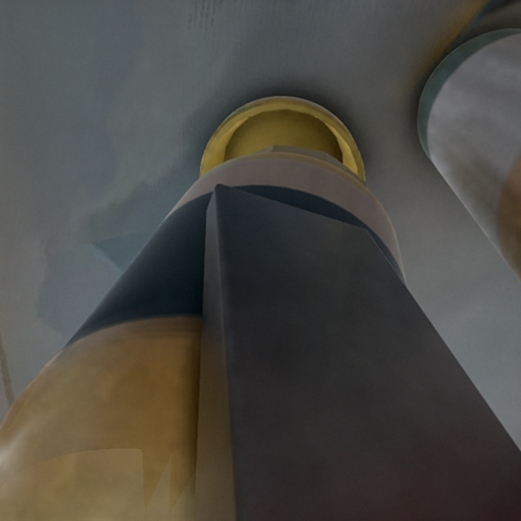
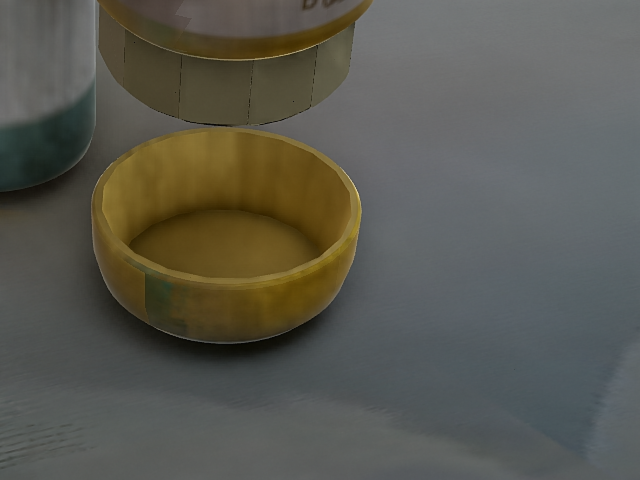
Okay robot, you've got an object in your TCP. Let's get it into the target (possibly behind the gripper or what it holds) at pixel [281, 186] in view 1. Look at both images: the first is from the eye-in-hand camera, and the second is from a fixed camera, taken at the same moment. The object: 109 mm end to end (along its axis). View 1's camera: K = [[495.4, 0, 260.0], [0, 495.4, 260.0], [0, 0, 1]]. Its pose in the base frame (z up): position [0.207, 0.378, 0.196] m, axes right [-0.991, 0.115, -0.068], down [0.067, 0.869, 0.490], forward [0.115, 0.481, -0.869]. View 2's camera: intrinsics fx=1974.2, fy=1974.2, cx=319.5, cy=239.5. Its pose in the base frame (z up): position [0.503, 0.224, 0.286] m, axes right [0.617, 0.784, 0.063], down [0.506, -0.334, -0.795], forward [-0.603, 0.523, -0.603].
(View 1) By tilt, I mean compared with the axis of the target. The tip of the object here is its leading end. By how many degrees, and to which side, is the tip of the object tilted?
5° to the right

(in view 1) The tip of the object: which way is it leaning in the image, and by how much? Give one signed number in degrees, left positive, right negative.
-5°

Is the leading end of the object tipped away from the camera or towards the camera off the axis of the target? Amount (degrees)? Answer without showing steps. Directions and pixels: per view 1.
1° away
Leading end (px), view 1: [289, 232]
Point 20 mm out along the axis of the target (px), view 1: [279, 208]
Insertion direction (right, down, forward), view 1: [0.07, -0.49, 0.87]
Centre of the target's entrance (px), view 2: [227, 201]
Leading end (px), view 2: [226, 51]
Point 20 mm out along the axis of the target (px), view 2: [230, 128]
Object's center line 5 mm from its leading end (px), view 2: [227, 32]
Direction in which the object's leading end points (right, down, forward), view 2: [-0.09, 0.74, 0.67]
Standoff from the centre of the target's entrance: 37.7 mm
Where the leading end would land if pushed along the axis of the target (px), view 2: [220, 193]
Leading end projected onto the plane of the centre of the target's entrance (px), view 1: [290, 187]

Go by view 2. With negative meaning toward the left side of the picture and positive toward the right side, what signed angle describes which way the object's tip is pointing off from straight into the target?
-2°

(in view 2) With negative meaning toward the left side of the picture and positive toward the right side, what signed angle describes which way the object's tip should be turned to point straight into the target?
+2°
